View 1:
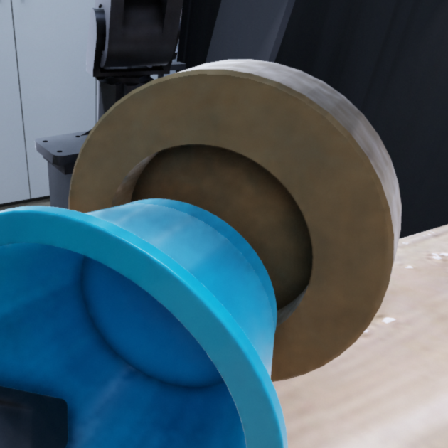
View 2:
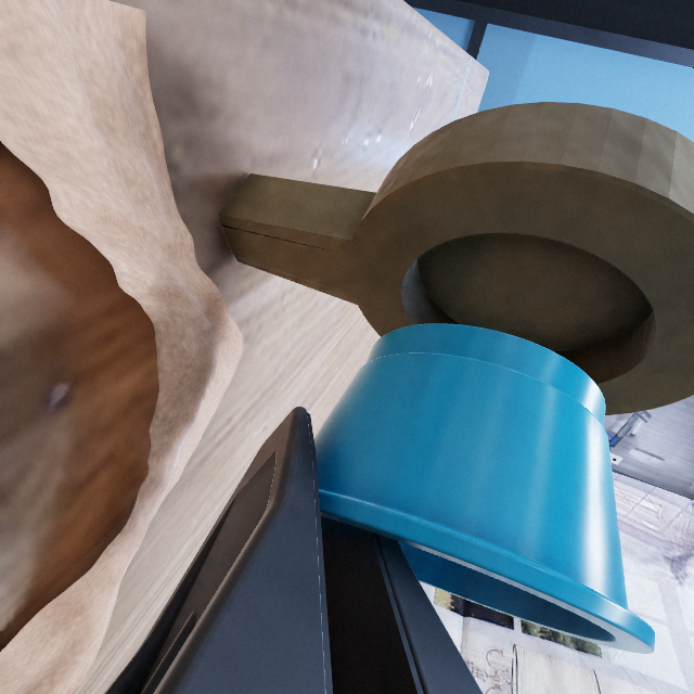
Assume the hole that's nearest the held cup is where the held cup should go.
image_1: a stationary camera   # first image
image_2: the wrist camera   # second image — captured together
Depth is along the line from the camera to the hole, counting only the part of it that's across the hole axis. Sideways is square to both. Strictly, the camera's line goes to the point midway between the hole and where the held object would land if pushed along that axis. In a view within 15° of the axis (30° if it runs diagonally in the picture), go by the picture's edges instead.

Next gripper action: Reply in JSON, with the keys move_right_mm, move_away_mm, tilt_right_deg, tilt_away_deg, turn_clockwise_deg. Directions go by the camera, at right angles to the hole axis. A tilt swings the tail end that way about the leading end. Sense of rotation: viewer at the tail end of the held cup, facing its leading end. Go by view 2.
{"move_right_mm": 3.8, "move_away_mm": -0.9, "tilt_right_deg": -3, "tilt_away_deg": -2, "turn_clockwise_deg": 0}
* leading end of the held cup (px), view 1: (166, 301)
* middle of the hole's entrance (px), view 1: (196, 254)
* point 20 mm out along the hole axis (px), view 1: (165, 286)
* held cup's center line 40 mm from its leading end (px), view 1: (80, 396)
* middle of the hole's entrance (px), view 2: (513, 323)
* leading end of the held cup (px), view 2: (476, 389)
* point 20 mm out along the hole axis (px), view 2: (494, 388)
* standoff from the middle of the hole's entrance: 21.1 mm
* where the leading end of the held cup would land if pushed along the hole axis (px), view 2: (498, 321)
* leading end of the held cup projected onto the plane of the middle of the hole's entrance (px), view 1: (199, 266)
